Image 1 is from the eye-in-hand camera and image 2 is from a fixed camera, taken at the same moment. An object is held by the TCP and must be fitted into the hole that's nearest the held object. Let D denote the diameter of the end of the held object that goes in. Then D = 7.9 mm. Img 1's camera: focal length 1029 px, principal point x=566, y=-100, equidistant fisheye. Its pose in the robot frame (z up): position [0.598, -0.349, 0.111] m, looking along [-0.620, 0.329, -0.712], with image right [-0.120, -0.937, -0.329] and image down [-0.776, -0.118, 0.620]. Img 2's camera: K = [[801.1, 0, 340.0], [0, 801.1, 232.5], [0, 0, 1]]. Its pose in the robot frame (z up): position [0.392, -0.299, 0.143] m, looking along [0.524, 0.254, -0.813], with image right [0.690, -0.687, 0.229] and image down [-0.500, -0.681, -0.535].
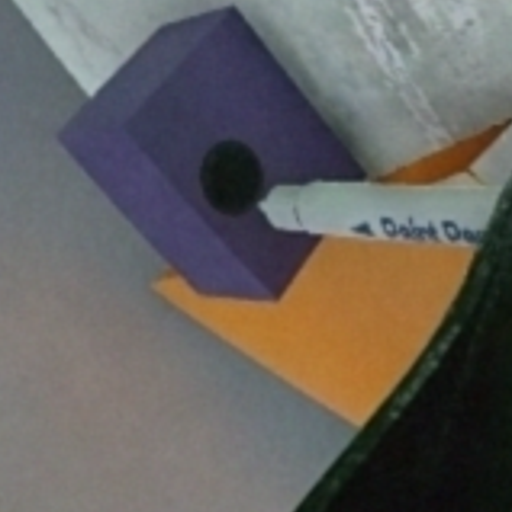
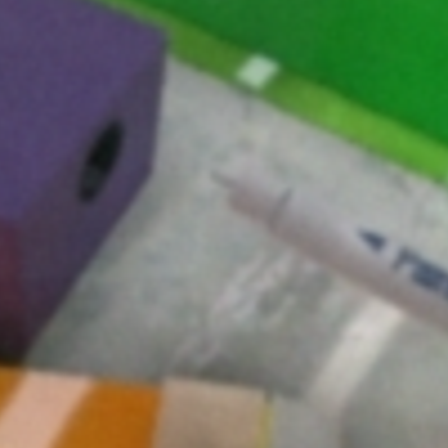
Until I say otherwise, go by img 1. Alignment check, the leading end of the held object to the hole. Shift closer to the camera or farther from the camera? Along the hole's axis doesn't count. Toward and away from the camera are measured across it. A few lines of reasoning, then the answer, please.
Img 1: leading end at x=262, y=205, hole at x=232, y=177
Img 2: leading end at x=210, y=169, hole at x=102, y=161
Let g be the gap along the axis, d the offset away from img 1's camera, and s the offset downward in img 1
s ≈ 5.6 mm
In img 1 it looks 5.0 mm out along the axis: 0.56 g + 0.83 d - 0.02 s = 5.0
In img 2 it looks 16.0 mm out along the axis: 0.96 g + 0.04 d - 0.29 s = 16.0
Solving: g = 18.6 mm, d = -6.4 mm
Final answer: Farther
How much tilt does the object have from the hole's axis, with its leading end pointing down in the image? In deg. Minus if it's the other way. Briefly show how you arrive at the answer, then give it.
Leading end at x=262, y=205
30 mm back along its center line: x=381, y=213
If it were straight, that would be at x=368, y=201
The difference has a component of 13.7 px down in the image
At about 5.98 px/mm, that's 13.7 / 5.98 = 2.3 mm
Its rear end leans asin(2.3 / 30) = 4° that way, so its leading end points up in the image
Final answer: -4
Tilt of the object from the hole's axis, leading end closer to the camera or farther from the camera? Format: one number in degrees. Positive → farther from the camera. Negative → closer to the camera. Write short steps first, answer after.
If it were straight, the object would be seen about 36° from end-on
It's seen about 41° from end-on
Its rear end leans 41 - 36 = 5° farther from the camera, so its leading end points closer to the camera
Final answer: -5
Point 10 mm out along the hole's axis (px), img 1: x=260, y=176
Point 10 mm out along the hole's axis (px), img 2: x=155, y=184
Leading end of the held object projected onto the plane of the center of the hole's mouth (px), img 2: x=104, y=124
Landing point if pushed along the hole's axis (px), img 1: x=207, y=206
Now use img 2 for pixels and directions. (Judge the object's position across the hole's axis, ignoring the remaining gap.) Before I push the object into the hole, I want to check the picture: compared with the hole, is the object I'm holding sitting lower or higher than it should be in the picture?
higher
